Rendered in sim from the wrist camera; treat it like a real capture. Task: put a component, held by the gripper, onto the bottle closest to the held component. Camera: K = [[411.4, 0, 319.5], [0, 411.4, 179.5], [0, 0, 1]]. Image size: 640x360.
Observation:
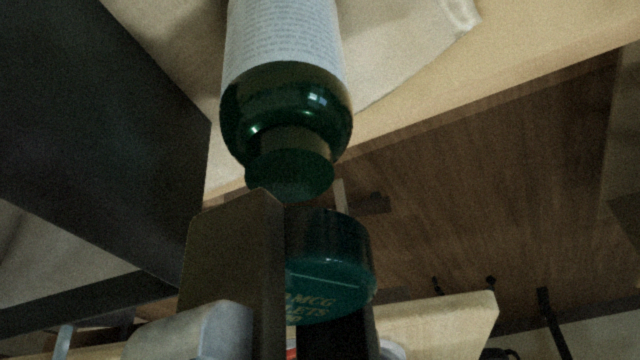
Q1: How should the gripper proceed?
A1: Move the component 14.9 mm away from the viewer. Then guide it straight on.

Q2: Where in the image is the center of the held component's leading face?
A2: [293, 247]

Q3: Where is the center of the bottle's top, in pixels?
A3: [289, 178]

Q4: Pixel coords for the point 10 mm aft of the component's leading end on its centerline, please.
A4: [295, 284]

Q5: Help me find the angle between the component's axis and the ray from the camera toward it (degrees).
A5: 61.7

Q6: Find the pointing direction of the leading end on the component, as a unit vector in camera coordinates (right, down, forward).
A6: [-0.08, -0.79, 0.61]

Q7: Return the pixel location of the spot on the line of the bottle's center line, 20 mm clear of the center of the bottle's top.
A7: [292, 229]

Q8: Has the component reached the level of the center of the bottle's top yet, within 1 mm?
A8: No

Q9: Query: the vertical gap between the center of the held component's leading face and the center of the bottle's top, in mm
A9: 34.2

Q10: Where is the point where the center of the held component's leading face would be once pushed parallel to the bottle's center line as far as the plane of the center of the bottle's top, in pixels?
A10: [289, 148]
